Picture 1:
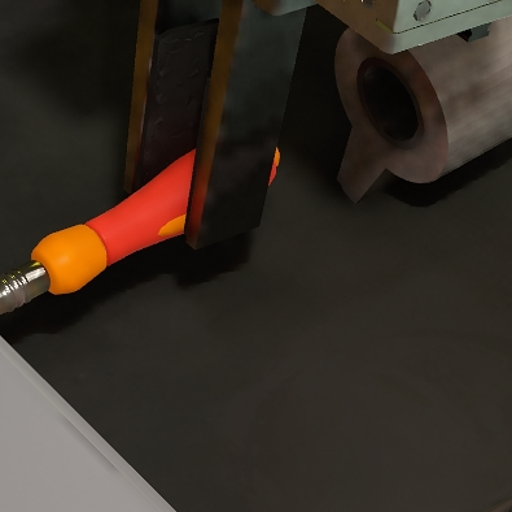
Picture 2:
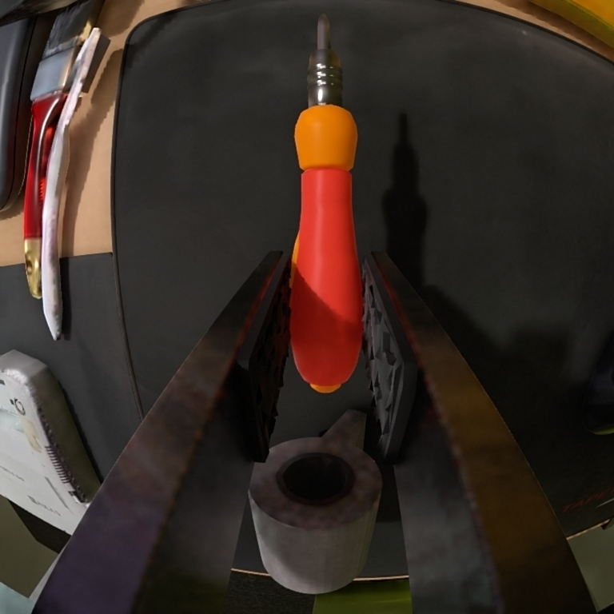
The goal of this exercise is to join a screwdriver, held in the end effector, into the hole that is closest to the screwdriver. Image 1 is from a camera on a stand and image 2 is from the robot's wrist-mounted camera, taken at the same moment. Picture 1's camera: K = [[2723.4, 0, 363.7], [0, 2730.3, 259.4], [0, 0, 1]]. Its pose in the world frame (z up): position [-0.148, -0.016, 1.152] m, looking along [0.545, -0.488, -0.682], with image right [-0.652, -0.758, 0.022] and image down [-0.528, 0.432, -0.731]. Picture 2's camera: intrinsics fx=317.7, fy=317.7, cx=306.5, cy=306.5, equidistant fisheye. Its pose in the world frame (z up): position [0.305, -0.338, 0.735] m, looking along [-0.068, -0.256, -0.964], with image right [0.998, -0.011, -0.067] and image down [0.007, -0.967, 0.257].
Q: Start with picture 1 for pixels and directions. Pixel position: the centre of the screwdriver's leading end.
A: (274, 149)

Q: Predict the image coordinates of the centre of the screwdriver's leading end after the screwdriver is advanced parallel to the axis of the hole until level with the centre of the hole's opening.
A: (383, 90)

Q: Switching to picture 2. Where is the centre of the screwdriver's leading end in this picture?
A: (325, 389)

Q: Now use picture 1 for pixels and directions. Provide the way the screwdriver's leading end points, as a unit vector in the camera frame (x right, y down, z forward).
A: [0.76, -0.44, 0.48]

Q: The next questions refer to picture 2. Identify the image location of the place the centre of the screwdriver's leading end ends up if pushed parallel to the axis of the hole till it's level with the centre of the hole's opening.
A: (323, 482)

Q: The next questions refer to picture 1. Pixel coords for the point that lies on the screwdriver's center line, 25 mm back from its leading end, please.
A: (204, 186)

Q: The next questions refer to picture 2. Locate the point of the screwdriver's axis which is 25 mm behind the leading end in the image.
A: (326, 310)

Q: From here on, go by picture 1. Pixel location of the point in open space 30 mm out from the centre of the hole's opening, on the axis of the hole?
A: (310, 147)

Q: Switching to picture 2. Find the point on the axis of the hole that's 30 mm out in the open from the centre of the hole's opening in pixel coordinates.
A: (314, 413)

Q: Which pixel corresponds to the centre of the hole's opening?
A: (314, 476)

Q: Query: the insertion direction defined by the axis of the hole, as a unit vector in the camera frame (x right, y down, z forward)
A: [0.01, 0.97, 0.26]

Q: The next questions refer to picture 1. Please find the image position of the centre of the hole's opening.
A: (390, 104)
